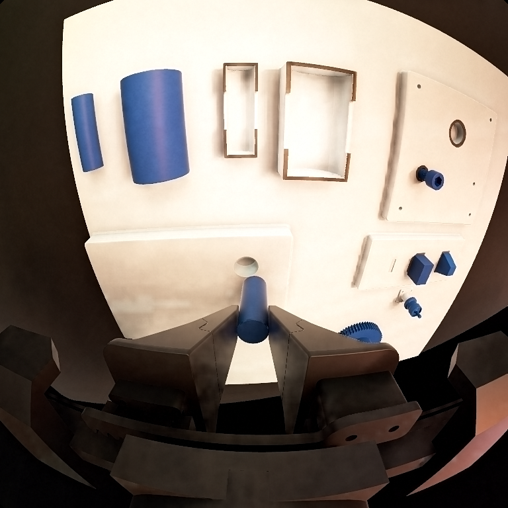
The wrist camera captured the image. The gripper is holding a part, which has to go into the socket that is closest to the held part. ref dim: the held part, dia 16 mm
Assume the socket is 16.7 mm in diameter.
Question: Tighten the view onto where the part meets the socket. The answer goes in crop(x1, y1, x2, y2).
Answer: crop(160, 190, 330, 360)
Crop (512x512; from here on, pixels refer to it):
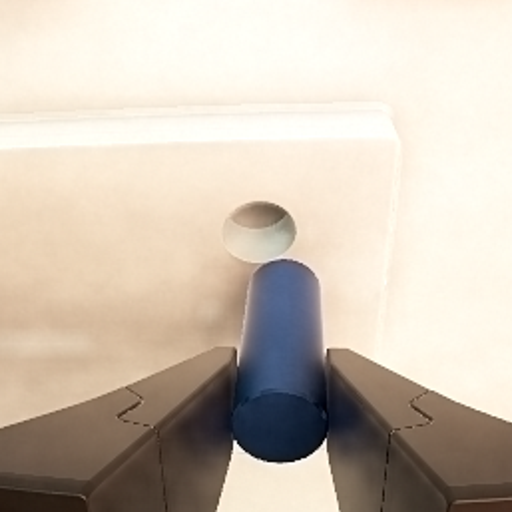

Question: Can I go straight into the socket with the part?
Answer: Not yet. Tilt the part's rear end 4.0° to the right and 12.3° away from the viewer, pivoting on its leading end. Shift the part 4.6 mm to the left and 7.9 mm toward the viewer. Then guide it straight in.
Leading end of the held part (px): [284, 290]
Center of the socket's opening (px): [258, 233]
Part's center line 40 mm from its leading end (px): [280, 397]
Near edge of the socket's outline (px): [255, 202]
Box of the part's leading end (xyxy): [248, 258, 320, 321]
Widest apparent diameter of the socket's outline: 74 px
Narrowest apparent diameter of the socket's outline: 60 px
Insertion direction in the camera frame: [-0.07, -0.53, 0.84]
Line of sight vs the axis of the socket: 35.3°
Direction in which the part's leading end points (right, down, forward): [0.02, -0.35, 0.94]
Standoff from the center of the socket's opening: 11.7 mm
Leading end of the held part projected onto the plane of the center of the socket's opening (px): [281, 258]
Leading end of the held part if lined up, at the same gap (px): [261, 264]
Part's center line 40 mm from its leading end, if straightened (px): [299, 430]
